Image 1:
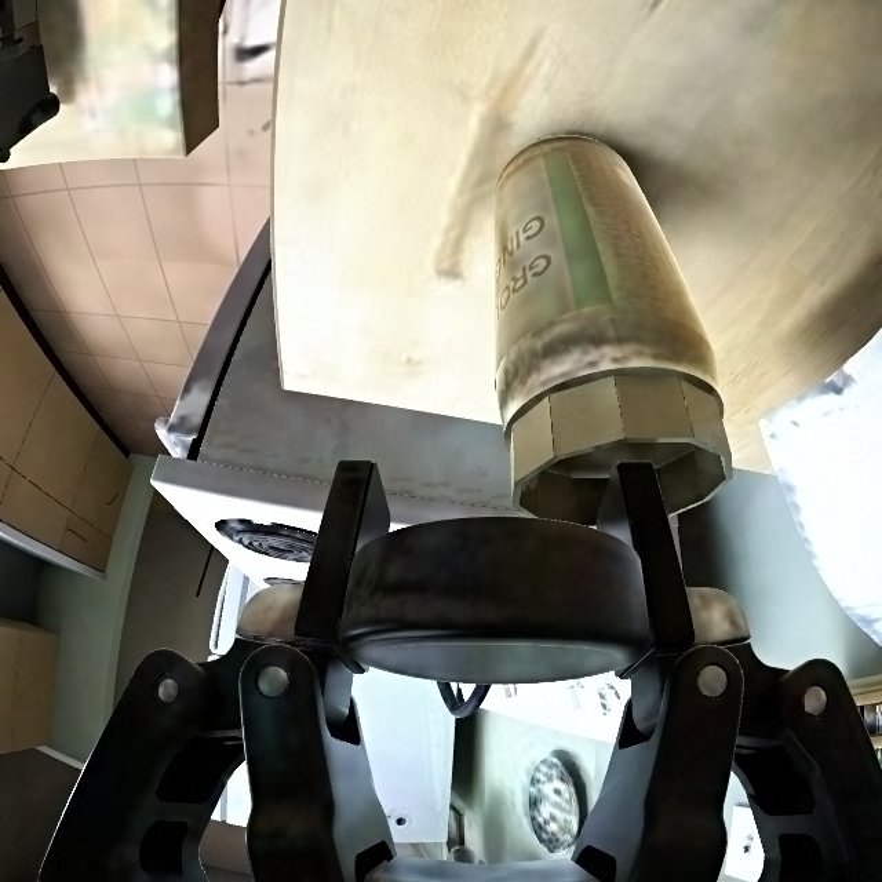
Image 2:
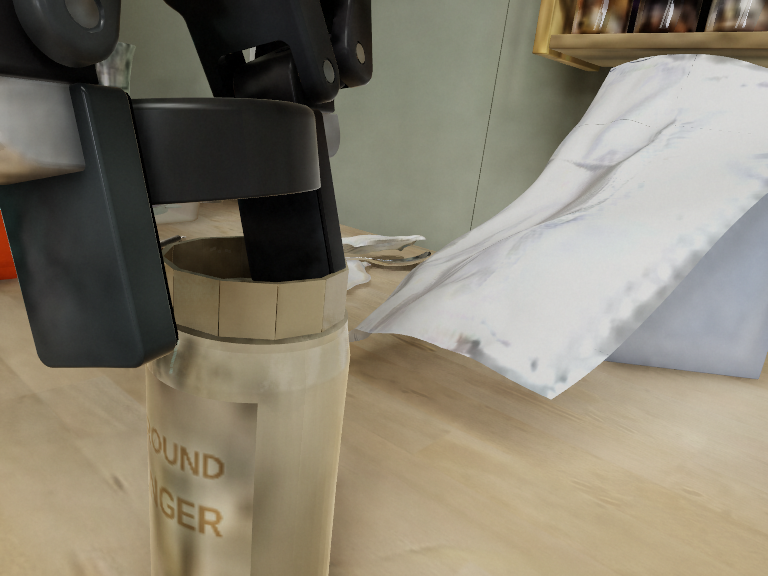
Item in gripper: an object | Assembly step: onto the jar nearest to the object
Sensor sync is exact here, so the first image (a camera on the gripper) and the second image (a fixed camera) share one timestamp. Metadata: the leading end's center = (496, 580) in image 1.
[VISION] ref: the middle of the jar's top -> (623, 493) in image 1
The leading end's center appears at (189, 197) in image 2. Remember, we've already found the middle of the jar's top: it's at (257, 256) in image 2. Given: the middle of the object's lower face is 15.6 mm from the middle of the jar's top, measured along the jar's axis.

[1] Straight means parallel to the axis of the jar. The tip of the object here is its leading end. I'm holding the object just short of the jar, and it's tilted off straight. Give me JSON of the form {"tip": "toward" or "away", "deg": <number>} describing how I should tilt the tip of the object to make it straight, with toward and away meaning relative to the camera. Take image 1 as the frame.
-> {"tip": "toward", "deg": 11}
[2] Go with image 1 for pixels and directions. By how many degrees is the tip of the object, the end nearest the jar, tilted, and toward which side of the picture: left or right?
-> 2° to the left
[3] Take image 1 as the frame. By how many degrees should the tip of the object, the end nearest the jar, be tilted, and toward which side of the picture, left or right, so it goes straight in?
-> 2° to the right
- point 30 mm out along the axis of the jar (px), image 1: (635, 658)
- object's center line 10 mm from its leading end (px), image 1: (494, 637)
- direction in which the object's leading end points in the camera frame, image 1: [0.07, -0.77, 0.63]
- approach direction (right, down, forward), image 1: [0.05, -0.88, 0.48]
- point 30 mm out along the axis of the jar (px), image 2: (263, 122)
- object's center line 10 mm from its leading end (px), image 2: (181, 142)
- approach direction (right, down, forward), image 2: [-0.11, 0.95, 0.28]
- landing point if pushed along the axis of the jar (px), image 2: (188, 278)
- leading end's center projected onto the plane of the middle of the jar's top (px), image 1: (496, 495)
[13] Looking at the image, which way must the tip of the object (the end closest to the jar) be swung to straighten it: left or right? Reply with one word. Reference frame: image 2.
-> left
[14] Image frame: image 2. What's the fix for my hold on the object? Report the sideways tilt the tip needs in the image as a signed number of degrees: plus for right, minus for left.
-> -9°
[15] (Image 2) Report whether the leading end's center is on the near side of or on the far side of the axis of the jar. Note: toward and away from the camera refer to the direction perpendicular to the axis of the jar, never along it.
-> near side
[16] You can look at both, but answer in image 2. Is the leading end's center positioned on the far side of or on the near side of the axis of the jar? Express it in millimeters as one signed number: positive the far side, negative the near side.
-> -19.3
